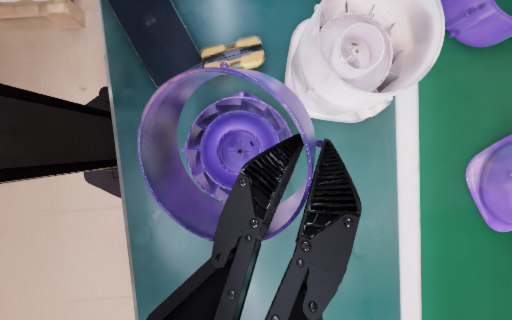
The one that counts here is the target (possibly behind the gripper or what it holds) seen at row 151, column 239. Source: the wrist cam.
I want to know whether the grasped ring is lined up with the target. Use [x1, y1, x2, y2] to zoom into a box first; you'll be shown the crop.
[90, 0, 350, 260]
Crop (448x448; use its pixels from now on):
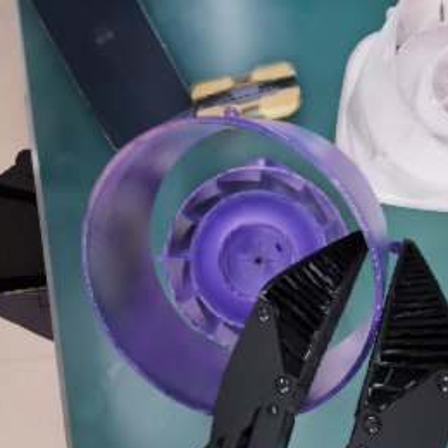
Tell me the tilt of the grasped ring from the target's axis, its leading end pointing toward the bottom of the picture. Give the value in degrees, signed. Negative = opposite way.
-15
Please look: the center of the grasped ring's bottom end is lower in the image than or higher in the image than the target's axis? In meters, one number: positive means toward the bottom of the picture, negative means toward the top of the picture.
-0.0030
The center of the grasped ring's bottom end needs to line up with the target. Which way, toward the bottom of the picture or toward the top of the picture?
down
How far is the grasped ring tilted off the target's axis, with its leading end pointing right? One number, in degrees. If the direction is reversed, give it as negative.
15
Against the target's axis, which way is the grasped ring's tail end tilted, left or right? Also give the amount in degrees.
15° left
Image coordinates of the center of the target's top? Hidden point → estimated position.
(257, 261)
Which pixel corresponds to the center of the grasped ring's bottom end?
(258, 257)
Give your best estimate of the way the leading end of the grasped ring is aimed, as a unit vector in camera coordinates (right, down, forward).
[0.23, -0.31, 0.92]
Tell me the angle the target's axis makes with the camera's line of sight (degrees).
4
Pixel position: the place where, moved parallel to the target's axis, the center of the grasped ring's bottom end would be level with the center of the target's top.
(261, 256)
